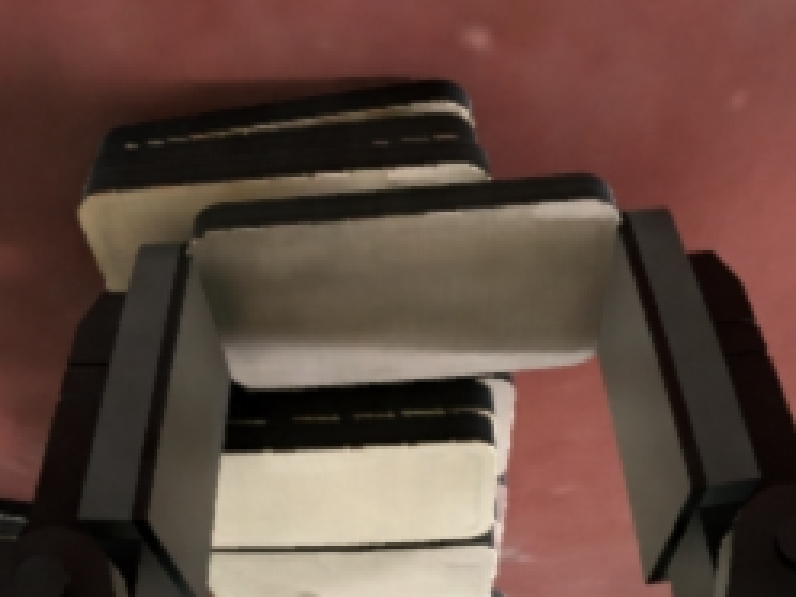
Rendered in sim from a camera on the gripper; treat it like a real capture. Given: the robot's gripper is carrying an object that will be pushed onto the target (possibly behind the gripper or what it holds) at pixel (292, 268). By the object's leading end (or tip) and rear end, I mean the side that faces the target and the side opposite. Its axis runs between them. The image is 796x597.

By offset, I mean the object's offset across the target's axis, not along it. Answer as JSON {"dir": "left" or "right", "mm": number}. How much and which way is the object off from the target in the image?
{"dir": "right", "mm": 14}
